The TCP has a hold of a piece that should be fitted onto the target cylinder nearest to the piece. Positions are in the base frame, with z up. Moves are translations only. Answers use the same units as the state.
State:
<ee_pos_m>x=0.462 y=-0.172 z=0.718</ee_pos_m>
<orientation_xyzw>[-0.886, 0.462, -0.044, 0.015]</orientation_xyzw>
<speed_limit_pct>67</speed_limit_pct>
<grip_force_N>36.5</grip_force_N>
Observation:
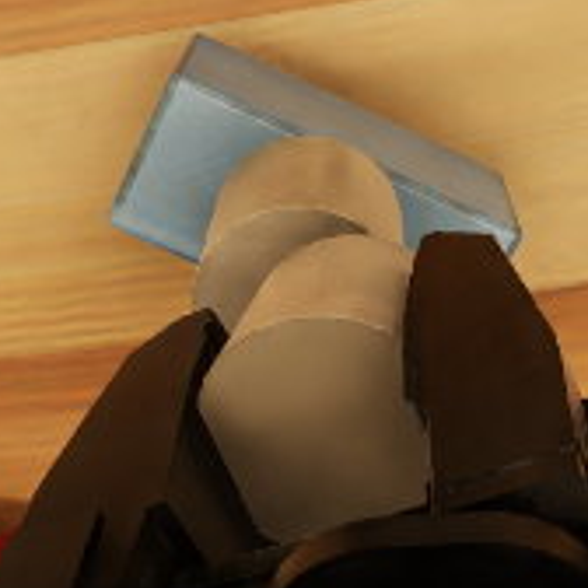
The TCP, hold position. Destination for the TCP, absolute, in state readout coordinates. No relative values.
x=0.462 y=-0.172 z=0.718
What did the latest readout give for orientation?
[-0.886, 0.462, -0.044, 0.015]
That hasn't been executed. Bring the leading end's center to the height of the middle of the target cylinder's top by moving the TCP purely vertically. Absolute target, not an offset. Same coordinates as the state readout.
x=0.462 y=-0.172 z=0.712
